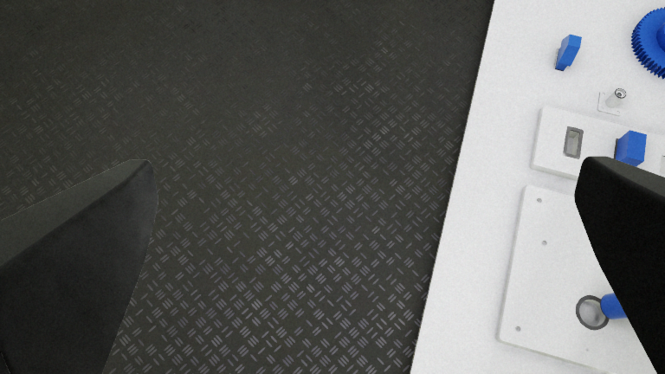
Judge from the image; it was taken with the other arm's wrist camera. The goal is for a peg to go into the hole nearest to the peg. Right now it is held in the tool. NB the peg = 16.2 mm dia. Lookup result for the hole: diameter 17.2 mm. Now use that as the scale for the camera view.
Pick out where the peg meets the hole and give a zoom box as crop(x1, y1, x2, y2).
crop(560, 270, 660, 370)
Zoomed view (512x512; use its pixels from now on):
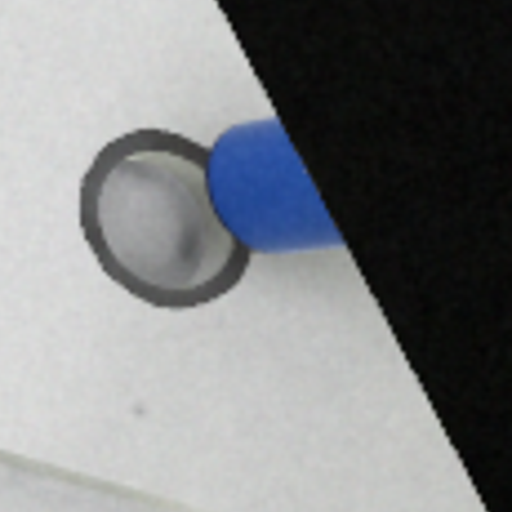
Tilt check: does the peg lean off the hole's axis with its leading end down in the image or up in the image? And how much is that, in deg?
Up, 5°
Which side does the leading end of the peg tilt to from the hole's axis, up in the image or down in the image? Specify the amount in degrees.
Up, 5°
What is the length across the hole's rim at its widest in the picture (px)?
148 px
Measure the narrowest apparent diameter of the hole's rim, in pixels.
126 px
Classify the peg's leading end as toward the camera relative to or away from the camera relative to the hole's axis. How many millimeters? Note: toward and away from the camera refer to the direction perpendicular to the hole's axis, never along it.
Away, 8.3 mm
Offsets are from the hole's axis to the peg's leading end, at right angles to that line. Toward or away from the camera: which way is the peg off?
Away from the camera
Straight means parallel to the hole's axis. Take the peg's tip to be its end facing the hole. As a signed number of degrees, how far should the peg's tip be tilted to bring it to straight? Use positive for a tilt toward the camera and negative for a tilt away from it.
-11°
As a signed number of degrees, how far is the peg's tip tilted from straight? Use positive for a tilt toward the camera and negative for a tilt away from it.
+11°
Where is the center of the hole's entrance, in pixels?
(167, 219)
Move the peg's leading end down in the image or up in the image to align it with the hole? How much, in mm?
Down, 0.5 mm
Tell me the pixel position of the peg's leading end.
(261, 188)
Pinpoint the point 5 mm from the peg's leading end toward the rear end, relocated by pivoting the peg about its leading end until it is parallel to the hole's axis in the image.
(281, 182)
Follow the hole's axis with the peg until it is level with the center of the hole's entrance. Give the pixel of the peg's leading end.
(226, 198)
